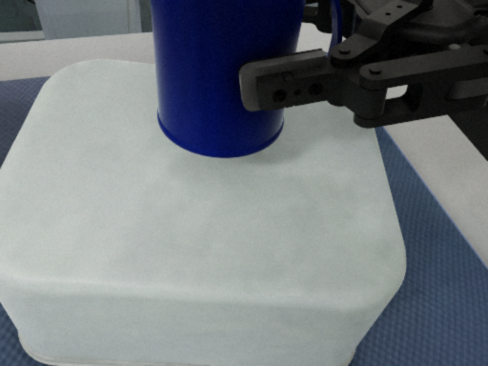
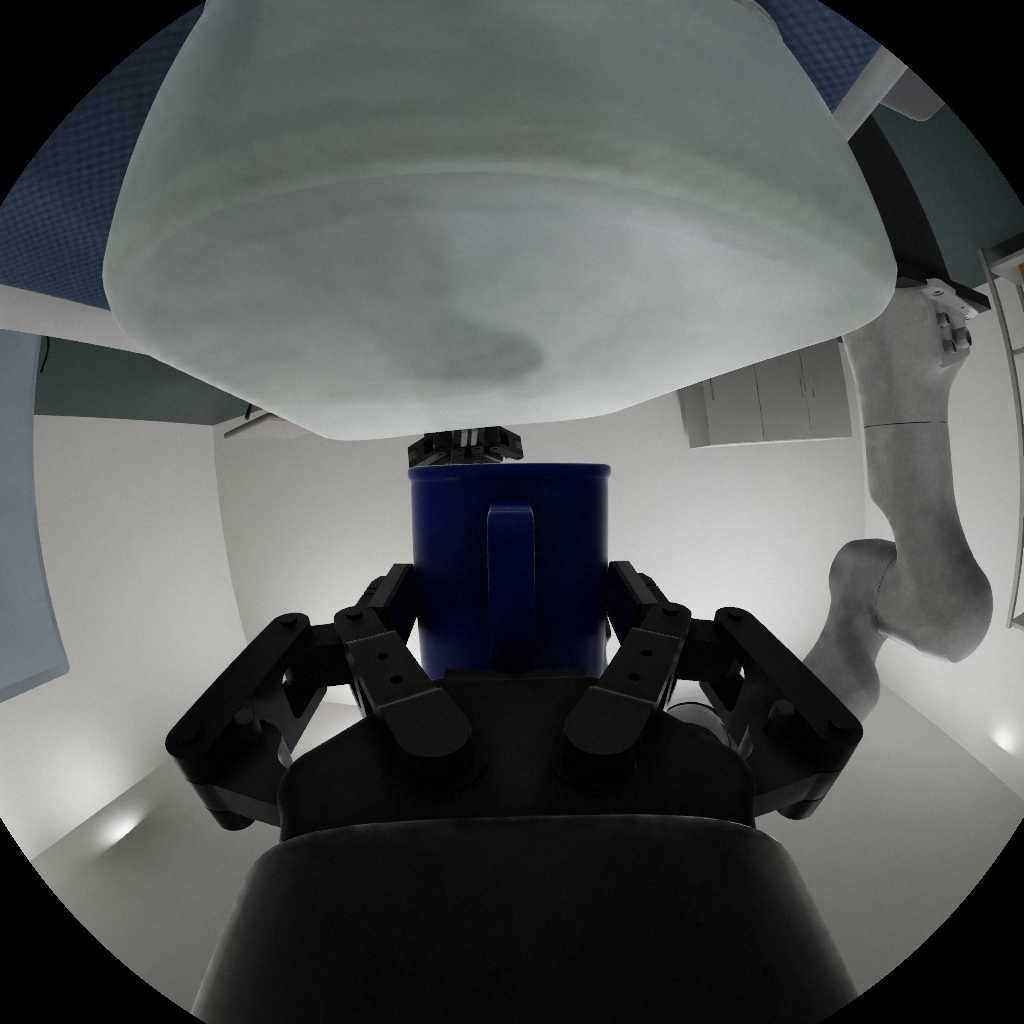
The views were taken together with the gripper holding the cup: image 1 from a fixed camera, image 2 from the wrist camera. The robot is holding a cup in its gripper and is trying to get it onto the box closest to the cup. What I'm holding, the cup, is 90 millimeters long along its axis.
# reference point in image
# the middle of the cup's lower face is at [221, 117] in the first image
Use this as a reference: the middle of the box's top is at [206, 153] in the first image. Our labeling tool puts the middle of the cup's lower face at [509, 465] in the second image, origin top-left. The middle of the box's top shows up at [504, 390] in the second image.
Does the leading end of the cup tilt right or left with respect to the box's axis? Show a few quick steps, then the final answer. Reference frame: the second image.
Leading end at [509, 465]
50 mm back along its center line: [511, 598]
If it were straight, that would be at [523, 598]
The difference has a component of 12.4 px left
At about 2.65 px/mm, that's 12.4 / 2.65 = 4.7 mm
Its rear end leans asin(4.7 / 50) = 5° that way, so its leading end points right
Answer: right

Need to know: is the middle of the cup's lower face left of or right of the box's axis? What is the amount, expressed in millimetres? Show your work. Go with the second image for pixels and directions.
Leading end at [509, 465], box at [504, 390]
Gap along the axis ≈ 29.3 mm
Pushed straight on, it lands at [500, 386]
Its miss has a component of 3.2 px left
Scale that way ≈ 2.67 px/mm
Offset = 3.2 / 2.67 = 1.2 mm
Answer: left, 1.2 mm

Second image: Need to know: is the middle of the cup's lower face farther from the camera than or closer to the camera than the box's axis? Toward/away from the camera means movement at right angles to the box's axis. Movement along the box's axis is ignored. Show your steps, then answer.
The second image: leading end at [509, 465], box at [504, 390]
The first image: leading end at [221, 117], box at [206, 153]
Let g be the gap along the axis, d the offset away from the second image's camera, and s the offset to the right in the second image
s ≈ -1.2 mm
In the second image it looks 27.2 mm out along the axis: 0.98 g + 0.21 d = 27.2
In the first image it looks 7.1 mm across the axis (right is positive): -0.98 d + 0.18 s = 7.1
Solving: g = 29.4 mm, d = -7.5 mm
Answer: closer
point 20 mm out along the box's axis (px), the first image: [208, 130]
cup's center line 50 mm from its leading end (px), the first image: [226, 35]
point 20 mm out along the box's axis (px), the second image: [509, 441]
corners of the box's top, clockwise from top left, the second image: [40, 310], [925, 316], [597, 419], [339, 445]
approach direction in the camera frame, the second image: [-0.11, -0.99, -0.09]
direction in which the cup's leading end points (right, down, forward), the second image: [-0.01, -1.00, -0.10]
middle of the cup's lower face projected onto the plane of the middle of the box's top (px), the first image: [217, 151]

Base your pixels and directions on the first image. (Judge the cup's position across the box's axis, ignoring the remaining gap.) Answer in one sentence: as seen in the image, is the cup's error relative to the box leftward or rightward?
Its error is rightward.

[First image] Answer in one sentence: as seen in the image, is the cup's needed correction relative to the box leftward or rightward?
Its needed correction is leftward.
